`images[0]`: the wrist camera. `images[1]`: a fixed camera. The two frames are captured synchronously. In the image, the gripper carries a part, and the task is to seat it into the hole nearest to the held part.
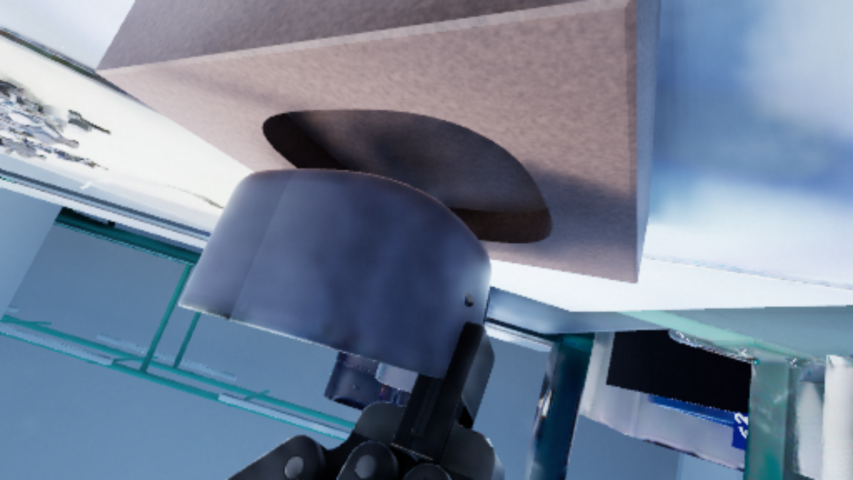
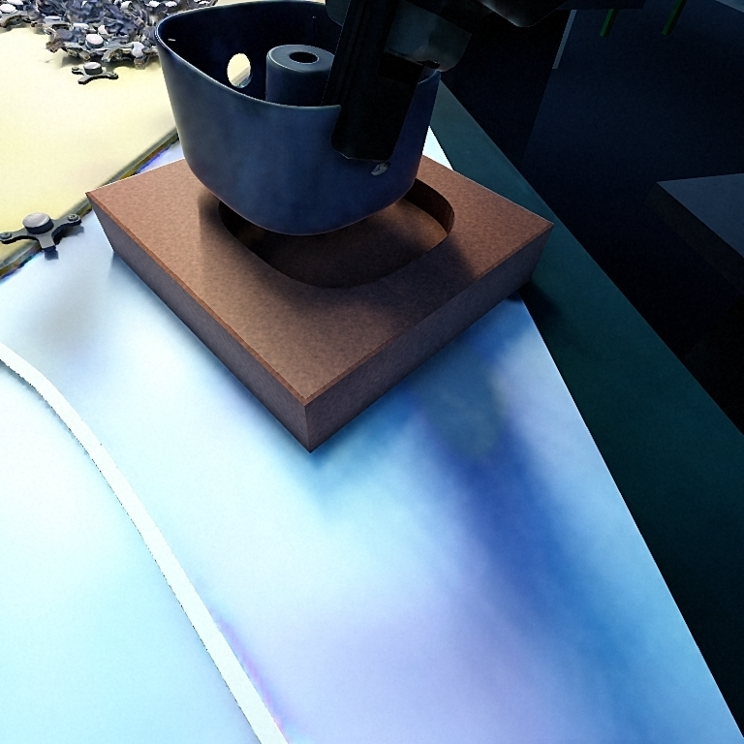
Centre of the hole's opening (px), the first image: (412, 190)
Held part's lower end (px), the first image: (374, 222)
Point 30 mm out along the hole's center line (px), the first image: (383, 278)
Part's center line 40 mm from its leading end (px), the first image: (337, 337)
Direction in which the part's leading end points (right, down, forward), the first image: [0.26, -0.92, 0.30]
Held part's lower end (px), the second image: (303, 172)
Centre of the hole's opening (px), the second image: (338, 208)
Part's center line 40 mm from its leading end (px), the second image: (303, 57)
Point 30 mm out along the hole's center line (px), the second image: (338, 133)
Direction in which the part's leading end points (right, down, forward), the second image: [-0.12, 0.60, 0.79]
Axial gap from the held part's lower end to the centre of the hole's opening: 10.9 mm
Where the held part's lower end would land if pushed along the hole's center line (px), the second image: (305, 197)
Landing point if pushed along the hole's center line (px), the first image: (384, 194)
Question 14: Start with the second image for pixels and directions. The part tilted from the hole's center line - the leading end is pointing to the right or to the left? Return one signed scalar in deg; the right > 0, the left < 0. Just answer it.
-4
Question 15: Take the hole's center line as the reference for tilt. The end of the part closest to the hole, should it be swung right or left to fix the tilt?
It should be swung right.
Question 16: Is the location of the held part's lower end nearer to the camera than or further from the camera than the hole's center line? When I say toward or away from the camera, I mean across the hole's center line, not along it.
Further
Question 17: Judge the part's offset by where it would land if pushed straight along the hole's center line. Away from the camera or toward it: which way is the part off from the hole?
away
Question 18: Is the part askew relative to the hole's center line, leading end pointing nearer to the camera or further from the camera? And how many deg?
Further, 1°
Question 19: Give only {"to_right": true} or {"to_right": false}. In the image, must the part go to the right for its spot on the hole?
{"to_right": true}
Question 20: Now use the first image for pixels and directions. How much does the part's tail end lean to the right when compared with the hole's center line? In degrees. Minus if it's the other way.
+1
